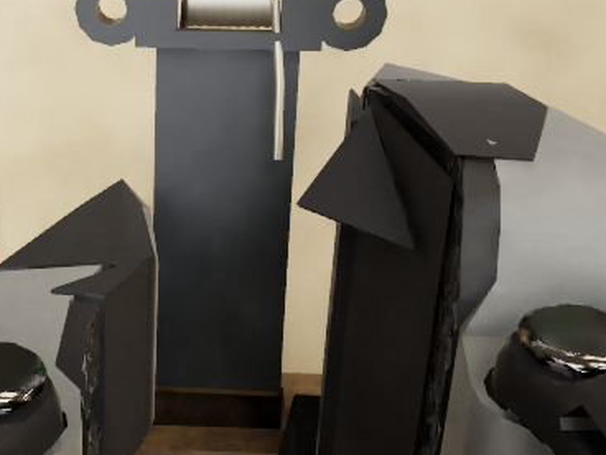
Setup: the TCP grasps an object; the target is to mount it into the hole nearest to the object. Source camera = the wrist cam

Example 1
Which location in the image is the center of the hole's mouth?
[212, 405]
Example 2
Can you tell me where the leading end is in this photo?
[215, 386]
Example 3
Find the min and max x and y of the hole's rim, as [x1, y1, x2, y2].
[138, 383, 286, 429]
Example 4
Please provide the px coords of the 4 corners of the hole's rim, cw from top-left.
[142, 383], [282, 387], [286, 429], [138, 424]
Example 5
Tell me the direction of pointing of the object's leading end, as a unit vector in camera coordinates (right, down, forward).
[0.00, 0.93, 0.37]
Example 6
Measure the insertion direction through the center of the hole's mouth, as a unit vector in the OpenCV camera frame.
[0.02, 0.89, 0.45]
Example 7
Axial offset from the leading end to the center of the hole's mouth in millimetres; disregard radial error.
3 mm
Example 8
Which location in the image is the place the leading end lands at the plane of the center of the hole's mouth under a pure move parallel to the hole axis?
[214, 406]
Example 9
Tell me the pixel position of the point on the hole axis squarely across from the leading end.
[213, 385]
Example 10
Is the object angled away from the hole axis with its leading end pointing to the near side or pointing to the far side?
Near side
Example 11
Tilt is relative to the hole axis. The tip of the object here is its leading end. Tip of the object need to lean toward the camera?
No
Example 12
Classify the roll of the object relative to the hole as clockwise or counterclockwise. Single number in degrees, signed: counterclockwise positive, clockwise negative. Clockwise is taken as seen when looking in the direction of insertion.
-1
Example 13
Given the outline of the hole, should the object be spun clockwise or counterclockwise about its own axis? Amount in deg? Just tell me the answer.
1 degree counterclockwise
